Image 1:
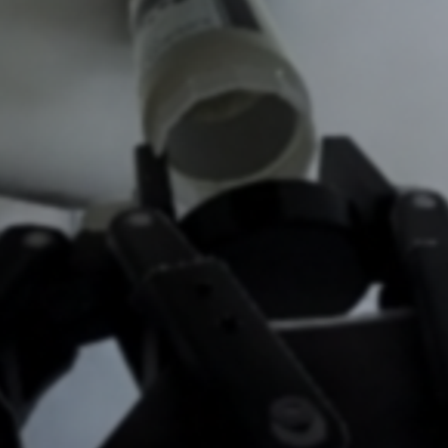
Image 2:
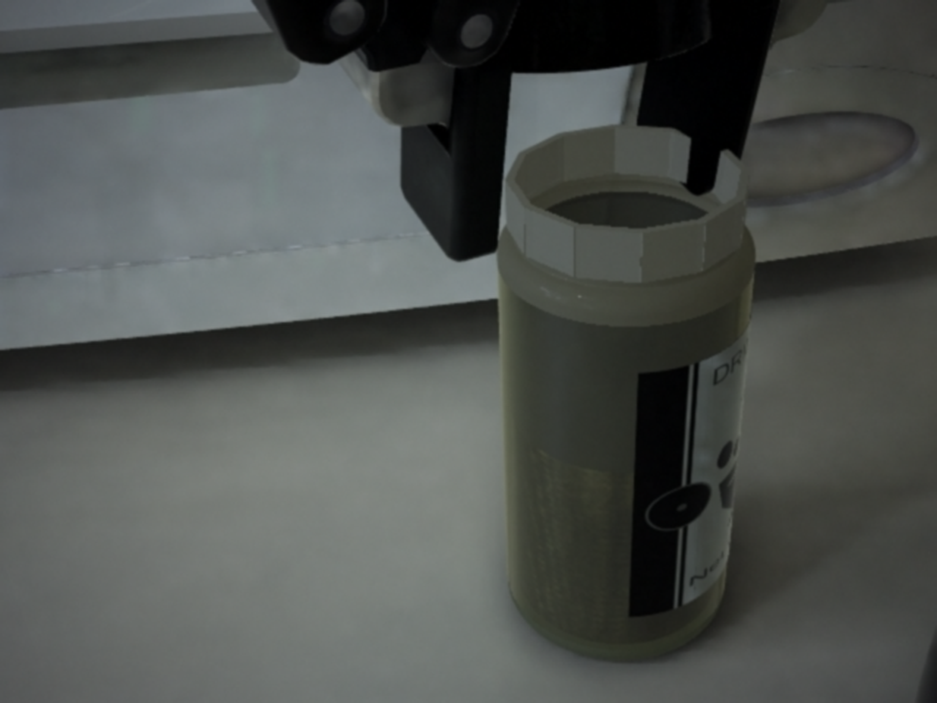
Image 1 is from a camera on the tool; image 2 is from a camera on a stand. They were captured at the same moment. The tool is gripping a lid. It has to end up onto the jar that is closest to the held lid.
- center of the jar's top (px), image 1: (237,155)
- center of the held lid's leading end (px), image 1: (264,249)
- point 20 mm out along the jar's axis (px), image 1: (253,211)
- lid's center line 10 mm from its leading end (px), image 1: (272,286)
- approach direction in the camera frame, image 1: [-0.04, -0.51, 0.86]
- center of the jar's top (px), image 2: (627,174)
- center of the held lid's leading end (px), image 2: (573,33)
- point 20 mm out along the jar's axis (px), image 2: (630,54)
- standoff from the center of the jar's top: 20.6 mm
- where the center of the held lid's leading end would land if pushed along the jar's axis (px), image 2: (573,154)
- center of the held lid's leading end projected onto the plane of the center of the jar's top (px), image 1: (248,191)
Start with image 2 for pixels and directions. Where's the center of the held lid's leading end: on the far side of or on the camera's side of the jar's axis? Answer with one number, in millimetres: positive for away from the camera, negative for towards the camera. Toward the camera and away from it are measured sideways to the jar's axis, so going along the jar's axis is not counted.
7.4
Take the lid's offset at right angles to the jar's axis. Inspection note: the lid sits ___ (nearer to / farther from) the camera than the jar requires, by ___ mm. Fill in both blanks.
Farther from, 7.4 mm
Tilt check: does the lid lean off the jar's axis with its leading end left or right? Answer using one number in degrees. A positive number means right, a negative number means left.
3
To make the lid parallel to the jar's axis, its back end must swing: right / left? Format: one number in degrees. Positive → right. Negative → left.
3
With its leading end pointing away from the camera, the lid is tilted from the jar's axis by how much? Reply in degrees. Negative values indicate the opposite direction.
-6
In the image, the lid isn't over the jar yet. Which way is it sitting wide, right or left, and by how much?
Left, 8.7 mm
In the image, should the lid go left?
No
